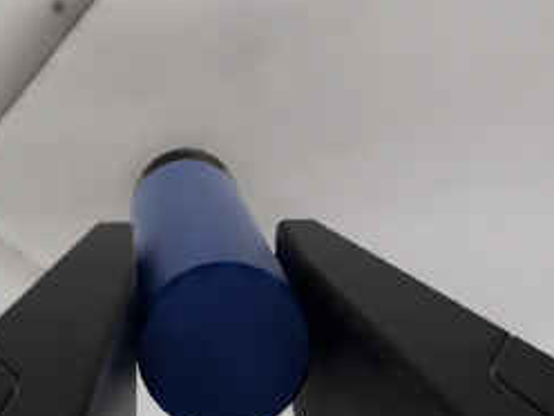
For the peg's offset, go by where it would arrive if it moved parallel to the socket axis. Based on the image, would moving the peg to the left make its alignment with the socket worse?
Yes
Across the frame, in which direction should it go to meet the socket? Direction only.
right
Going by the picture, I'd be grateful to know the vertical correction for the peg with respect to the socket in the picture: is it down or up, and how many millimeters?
Down, 3 mm
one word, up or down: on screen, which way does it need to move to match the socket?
down
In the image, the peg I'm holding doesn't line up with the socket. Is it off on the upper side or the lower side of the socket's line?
upper
